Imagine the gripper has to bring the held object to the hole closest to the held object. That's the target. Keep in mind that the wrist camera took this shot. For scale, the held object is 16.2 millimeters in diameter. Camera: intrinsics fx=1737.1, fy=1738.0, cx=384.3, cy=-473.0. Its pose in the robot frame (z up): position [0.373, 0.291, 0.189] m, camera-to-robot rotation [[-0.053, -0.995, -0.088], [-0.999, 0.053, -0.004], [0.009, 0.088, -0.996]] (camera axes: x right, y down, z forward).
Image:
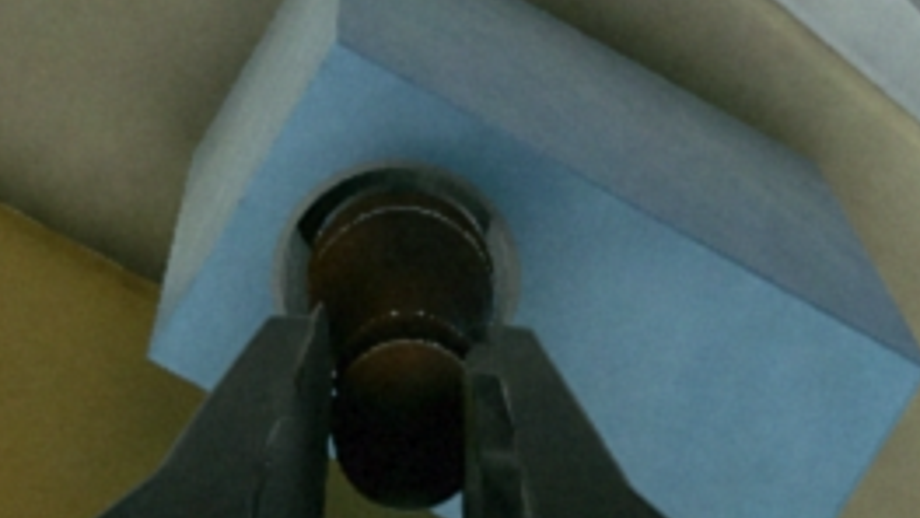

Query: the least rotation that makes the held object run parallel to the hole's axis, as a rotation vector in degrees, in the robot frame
[-1, 0, 0]
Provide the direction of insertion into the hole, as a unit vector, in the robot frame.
[0.00, 0.00, -1.00]
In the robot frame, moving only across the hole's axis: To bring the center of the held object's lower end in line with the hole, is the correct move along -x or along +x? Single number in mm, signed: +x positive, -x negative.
-2.4
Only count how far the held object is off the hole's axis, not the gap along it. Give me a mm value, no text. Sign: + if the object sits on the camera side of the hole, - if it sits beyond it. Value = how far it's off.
2.4
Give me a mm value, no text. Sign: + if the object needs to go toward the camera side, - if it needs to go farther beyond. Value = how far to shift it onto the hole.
-2.4
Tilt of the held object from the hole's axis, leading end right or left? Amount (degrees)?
0.7 degrees left
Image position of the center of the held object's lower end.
(399, 262)
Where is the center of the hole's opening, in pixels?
(396, 279)
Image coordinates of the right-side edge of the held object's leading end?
(489, 259)
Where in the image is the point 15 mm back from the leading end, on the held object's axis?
(404, 359)
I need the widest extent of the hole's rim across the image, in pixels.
231
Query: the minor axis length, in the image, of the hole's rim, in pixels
220
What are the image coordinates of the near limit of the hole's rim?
(392, 167)
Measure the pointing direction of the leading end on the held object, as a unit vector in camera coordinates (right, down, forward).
[-0.02, -0.09, 1.00]
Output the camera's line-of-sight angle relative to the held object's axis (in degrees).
28.0
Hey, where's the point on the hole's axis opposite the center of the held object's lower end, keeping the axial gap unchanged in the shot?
(396, 289)
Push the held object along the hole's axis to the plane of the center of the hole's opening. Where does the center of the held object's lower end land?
(398, 253)
